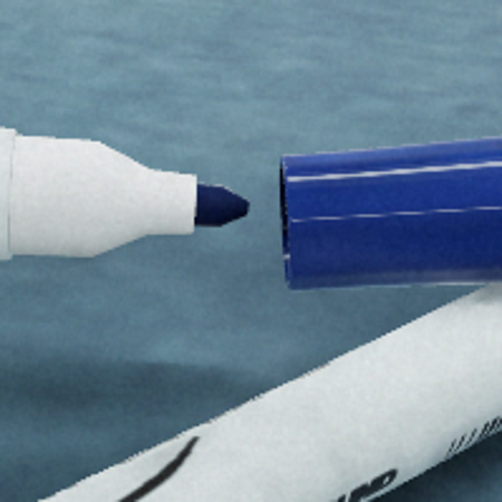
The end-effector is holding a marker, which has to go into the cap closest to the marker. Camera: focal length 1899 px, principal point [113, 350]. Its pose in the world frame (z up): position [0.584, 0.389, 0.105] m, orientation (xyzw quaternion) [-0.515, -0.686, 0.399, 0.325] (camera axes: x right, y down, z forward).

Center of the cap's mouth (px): [284, 223]
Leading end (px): [248, 207]
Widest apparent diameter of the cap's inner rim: 118 px
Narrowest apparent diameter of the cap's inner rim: 6 px
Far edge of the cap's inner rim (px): [281, 223]
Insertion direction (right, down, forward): [1.00, -0.06, -0.04]
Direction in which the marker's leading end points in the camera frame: [1.00, 0.05, 0.00]
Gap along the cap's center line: 4 mm
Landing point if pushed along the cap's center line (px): [283, 205]
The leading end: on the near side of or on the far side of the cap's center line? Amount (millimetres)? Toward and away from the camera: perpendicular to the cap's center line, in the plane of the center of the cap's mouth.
Can't tell exactly from this view: somewhere between 8 mm to the near side and 14 mm to the far side. I'd look again from closer, or from another side.
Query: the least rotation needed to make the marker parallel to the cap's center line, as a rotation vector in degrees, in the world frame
[7, 2, 1]
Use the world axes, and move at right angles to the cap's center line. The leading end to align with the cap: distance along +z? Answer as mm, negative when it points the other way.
-2
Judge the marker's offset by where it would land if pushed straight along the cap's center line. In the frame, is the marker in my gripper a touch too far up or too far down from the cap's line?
up
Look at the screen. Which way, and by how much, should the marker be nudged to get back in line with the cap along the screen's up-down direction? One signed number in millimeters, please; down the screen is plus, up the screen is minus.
+2 mm
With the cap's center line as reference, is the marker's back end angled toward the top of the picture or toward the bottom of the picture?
Up
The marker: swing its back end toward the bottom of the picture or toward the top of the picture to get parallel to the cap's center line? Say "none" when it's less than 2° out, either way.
Down
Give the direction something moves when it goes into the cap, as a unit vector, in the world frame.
[-0.25, 0.96, 0.11]
